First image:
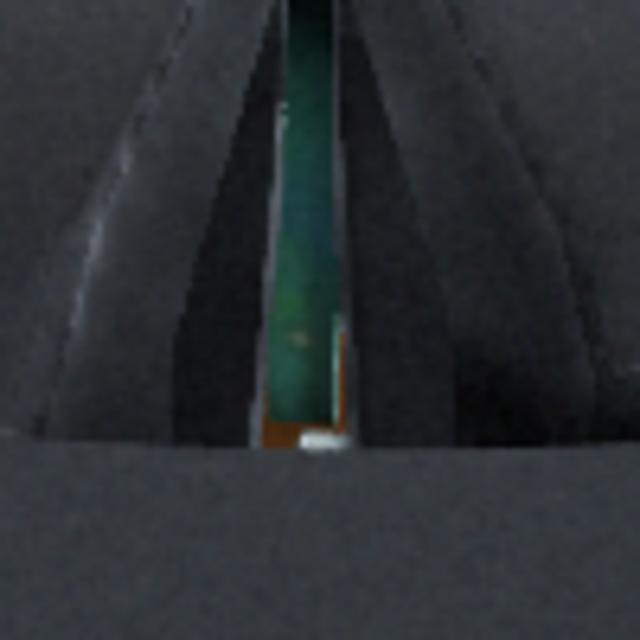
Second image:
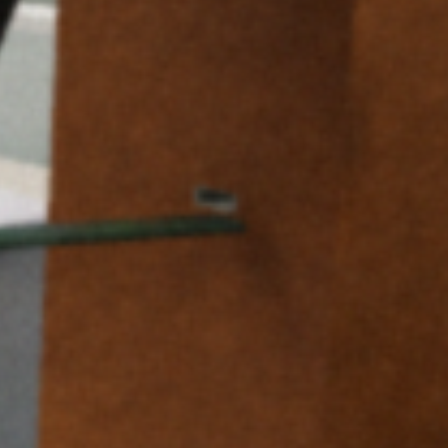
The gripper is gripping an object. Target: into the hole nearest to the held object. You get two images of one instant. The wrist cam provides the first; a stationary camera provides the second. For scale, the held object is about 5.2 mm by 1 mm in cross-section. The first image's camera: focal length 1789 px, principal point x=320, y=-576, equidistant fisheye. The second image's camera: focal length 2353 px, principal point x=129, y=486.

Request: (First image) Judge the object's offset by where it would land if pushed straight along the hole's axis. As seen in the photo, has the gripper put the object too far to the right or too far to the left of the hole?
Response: It has put it too far to the left.
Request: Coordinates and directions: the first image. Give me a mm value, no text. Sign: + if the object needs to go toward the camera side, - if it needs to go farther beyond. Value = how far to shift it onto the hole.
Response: 2
